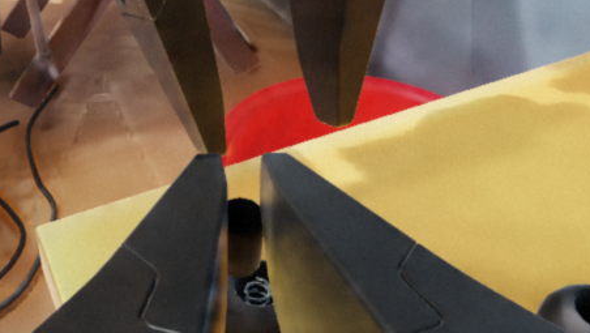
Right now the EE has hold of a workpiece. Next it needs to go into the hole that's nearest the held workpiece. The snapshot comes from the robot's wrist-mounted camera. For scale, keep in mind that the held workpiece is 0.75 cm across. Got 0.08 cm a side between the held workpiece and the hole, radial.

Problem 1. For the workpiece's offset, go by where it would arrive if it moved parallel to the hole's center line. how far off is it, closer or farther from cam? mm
closer, 1.7 mm
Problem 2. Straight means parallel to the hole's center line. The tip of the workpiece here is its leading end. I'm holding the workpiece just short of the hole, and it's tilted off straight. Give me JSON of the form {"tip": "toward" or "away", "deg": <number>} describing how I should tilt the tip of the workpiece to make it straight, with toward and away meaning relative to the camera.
{"tip": "toward", "deg": 9}
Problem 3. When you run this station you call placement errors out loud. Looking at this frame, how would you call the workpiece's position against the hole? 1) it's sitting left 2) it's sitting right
1
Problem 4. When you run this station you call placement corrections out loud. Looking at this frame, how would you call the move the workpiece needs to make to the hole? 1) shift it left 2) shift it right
2
